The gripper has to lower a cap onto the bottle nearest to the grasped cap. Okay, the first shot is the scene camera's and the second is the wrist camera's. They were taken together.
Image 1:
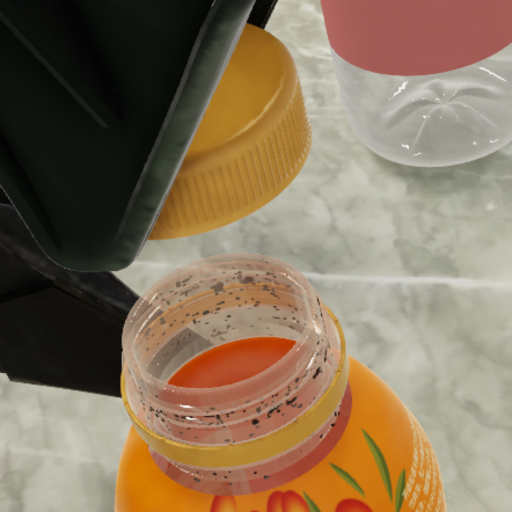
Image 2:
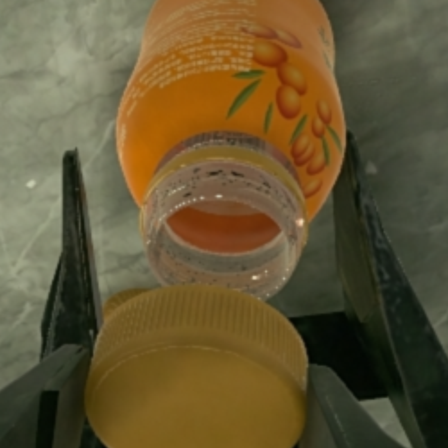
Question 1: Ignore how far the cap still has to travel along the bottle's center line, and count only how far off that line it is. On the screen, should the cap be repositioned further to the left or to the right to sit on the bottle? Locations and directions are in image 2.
It should be repositioned further to the right.
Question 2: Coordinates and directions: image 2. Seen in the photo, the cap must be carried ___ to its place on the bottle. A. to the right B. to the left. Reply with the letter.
A
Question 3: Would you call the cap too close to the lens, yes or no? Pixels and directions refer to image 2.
Yes
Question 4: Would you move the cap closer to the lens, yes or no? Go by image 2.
No
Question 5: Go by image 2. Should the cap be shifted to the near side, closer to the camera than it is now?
No
